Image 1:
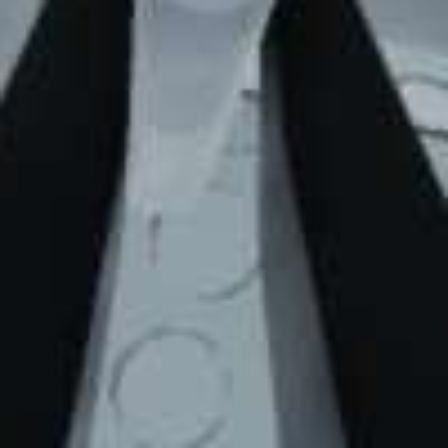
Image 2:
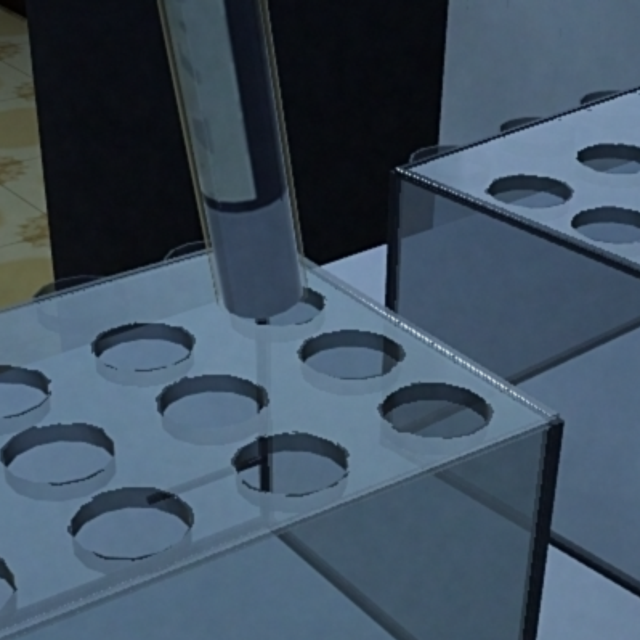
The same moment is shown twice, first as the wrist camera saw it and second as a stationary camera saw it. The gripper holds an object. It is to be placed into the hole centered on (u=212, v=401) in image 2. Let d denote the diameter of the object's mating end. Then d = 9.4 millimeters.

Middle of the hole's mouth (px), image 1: [207, 239]
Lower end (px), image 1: [163, 167]
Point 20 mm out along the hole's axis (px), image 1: [178, 209]
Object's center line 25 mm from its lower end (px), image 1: [173, 120]
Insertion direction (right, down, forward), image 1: [0.05, 0.35, 0.94]
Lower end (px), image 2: [263, 295]
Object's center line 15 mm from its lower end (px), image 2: [240, 161]
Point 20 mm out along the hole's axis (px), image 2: [207, 226]
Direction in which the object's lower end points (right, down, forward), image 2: [0.14, 0.70, 0.70]
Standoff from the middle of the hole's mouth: 13 mm
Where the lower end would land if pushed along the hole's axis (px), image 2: [263, 408]
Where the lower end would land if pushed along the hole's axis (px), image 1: [182, 189]
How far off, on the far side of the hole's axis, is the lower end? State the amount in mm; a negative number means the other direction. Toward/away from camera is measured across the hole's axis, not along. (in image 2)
-2
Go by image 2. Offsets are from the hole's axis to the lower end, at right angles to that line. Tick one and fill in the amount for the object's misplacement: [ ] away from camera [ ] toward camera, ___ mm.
Toward camera, 2 mm
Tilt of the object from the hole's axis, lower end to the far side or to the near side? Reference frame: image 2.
Far side
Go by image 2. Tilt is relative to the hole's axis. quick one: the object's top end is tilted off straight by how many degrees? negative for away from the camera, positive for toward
+7°
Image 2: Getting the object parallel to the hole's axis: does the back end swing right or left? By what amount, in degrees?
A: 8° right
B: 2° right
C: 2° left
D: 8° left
A
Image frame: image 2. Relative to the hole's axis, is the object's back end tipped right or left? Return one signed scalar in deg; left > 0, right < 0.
+8
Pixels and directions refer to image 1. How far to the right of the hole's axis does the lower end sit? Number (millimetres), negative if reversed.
-3
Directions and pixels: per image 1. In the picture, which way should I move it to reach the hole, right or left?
right
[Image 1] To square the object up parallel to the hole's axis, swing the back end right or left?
Left
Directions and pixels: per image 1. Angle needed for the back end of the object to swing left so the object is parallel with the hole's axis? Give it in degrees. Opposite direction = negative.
+11
